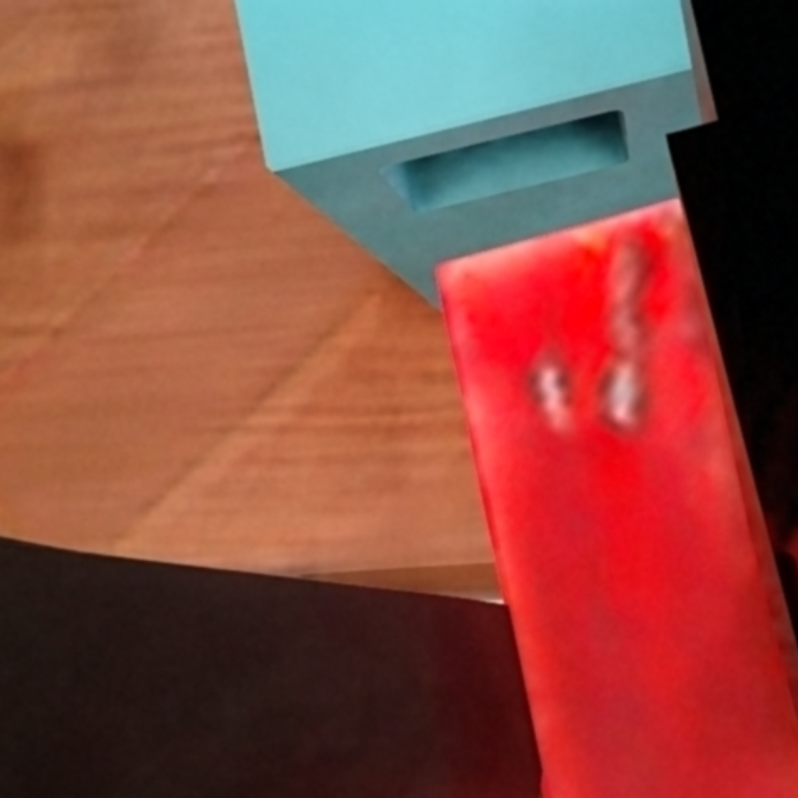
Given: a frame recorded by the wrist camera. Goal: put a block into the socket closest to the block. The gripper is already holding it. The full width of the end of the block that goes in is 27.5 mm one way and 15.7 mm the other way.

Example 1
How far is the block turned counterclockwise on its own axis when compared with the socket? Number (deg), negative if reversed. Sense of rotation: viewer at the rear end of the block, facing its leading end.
9
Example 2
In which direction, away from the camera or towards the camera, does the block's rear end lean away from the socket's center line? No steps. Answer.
away
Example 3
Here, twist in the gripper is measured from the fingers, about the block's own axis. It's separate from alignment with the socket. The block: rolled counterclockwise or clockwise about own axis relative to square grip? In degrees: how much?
counterclockwise, 2°
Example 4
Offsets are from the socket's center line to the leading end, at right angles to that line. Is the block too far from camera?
No
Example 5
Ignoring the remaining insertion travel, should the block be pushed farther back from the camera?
Yes.
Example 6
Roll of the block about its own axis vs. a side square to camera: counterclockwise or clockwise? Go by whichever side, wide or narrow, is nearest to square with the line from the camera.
counterclockwise
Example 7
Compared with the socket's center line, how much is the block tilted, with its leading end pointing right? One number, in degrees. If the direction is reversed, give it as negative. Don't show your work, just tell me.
0
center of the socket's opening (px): [511, 165]
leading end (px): [571, 241]
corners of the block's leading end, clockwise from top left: [429, 260], [685, 189], [701, 223], [479, 283]
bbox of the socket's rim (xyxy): [376, 107, 629, 213]
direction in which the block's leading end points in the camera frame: [-0.21, -0.97, 0.07]
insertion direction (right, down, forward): [-0.22, -0.97, 0.11]
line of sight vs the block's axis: 76°
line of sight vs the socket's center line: 68°
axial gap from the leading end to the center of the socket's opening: 13.7 mm
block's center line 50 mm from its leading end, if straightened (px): [676, 701]
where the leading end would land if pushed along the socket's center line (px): [545, 124]
